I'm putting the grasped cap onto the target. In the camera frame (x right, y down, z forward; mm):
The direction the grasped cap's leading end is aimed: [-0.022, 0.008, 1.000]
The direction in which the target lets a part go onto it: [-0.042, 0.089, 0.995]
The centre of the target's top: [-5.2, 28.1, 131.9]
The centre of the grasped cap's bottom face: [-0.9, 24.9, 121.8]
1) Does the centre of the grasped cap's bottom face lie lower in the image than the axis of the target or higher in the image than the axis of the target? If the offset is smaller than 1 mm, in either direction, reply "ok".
Higher
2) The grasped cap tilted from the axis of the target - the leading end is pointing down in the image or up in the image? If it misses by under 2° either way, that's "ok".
Up
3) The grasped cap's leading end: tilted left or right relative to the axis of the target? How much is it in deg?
1° right
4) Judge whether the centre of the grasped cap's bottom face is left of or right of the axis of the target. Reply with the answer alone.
Right
